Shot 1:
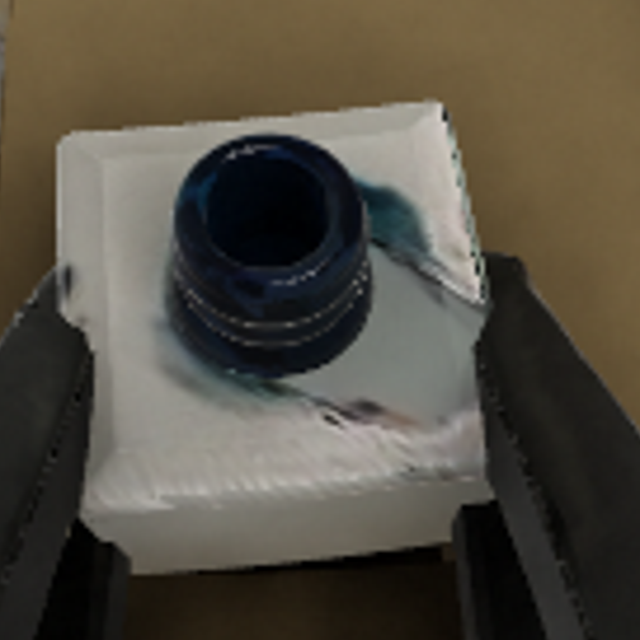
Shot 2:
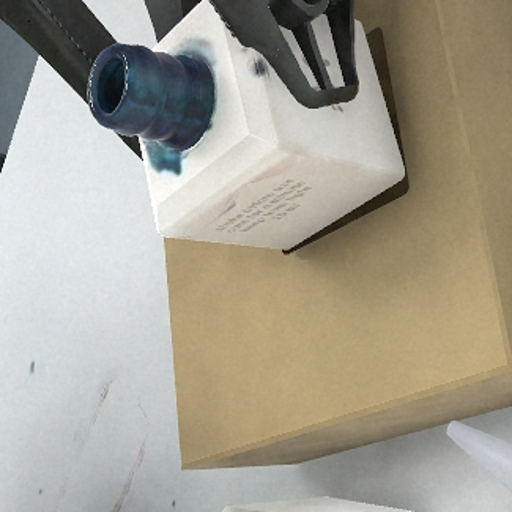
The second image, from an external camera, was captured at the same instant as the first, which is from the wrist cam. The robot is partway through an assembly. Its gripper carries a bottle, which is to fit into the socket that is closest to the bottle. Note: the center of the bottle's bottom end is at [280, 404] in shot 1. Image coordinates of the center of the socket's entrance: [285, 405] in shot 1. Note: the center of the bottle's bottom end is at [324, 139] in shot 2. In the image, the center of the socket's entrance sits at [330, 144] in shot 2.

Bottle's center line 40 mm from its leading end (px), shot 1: [268, 215]
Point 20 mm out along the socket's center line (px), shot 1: [286, 350]
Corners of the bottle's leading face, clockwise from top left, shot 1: [103, 269], [421, 239], [478, 538], [122, 577]
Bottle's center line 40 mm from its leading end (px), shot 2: [115, 86]
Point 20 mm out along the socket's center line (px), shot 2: [237, 113]
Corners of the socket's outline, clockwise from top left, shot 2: [264, 105], [381, 24], [410, 191], [282, 257]
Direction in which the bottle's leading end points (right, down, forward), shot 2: [0.64, 0.05, 0.77]
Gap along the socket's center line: 2 mm
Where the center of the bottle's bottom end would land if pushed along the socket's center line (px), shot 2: [331, 142]
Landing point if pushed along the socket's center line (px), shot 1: [280, 408]

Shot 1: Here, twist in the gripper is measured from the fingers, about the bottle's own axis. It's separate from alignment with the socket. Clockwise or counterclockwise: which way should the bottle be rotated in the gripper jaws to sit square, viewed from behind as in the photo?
Clockwise

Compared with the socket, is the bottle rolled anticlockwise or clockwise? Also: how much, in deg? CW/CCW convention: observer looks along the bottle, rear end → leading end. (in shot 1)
Anticlockwise, 4.0°

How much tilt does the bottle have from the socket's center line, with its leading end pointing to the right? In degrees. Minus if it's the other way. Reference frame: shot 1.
1.2

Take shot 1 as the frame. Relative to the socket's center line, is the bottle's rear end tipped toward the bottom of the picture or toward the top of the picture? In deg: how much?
Up, 4.6°

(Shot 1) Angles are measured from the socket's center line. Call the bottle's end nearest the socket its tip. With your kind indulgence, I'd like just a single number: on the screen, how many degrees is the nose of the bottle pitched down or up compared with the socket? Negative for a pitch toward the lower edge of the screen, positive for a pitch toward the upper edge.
-4.6°

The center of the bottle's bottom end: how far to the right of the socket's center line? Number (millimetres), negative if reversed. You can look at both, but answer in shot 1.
0
